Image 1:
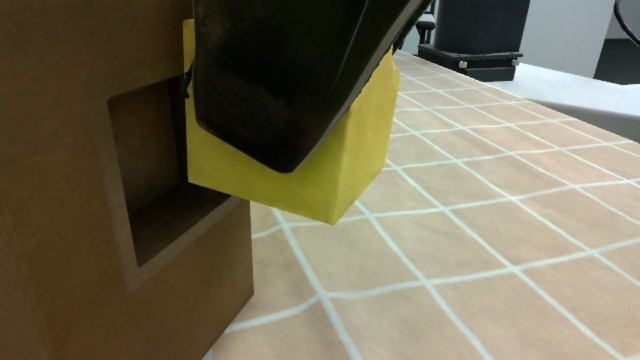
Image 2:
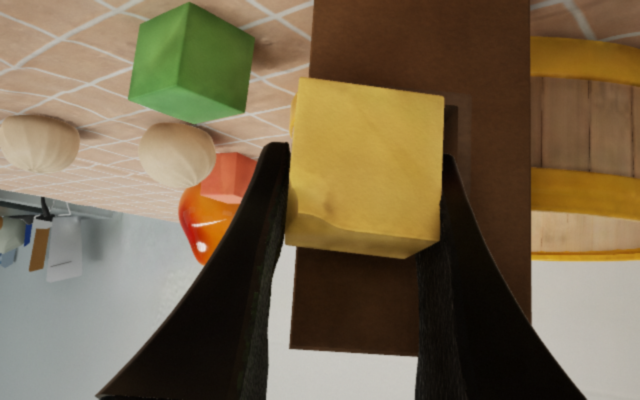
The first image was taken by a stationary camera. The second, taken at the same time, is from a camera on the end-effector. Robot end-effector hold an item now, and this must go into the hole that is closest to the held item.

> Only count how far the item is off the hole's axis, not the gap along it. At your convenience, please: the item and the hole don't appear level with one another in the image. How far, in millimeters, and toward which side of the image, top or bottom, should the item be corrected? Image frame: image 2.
Toward the top, 11 mm
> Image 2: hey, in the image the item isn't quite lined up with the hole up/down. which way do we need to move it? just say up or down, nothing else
up
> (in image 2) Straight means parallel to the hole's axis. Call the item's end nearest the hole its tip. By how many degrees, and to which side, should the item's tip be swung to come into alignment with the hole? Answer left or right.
2 degrees, right
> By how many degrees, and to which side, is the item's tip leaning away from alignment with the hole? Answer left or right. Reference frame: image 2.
2 degrees, left
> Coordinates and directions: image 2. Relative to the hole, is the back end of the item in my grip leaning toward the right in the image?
Yes
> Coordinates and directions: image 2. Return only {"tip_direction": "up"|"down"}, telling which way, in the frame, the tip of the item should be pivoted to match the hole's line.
{"tip_direction": "up"}
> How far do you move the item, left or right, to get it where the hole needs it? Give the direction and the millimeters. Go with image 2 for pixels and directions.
15 mm right
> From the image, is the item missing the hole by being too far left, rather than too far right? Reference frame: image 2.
Yes
